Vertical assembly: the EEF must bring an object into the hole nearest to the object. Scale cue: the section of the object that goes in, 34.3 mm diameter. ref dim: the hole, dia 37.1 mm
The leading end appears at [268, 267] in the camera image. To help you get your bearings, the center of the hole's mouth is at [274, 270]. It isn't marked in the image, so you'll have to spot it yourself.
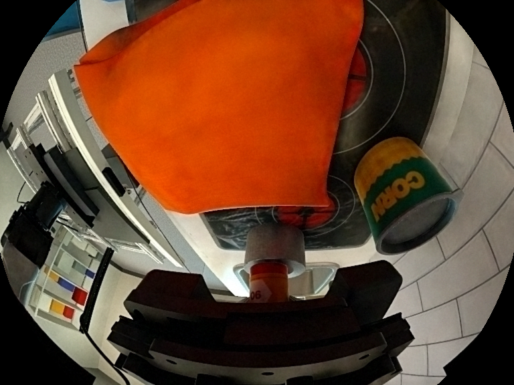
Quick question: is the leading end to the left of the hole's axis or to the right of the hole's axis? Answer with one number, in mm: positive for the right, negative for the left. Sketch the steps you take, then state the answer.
Leading end at [268, 267], hole at [274, 270]
Gap along the axis ≈ 1.5 mm
Pushed straight in, it lands at [268, 266]
Its miss has a component of 6.2 px to the left
Scale that way ≈ 1.06 px/mm
Offset = 6.2 / 1.06 = 5.8 mm
Answer: -5.8

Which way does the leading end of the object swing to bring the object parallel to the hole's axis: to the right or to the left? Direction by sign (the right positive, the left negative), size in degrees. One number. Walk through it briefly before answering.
Leading end at [268, 267]
20 mm back along its center line: [269, 288]
If it were straight, that would be at [267, 288]
The difference has a component of 1.5 px to the right
At about 1.16 px/mm, that's 1.5 / 1.16 = 1.3 mm
Its rear end leans asin(1.3 / 20) = 4° that way, so its leading end points to the left
Answer: 4

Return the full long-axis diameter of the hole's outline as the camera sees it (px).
38

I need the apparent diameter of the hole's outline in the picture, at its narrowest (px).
13

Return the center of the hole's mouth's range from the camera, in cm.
18.2 cm
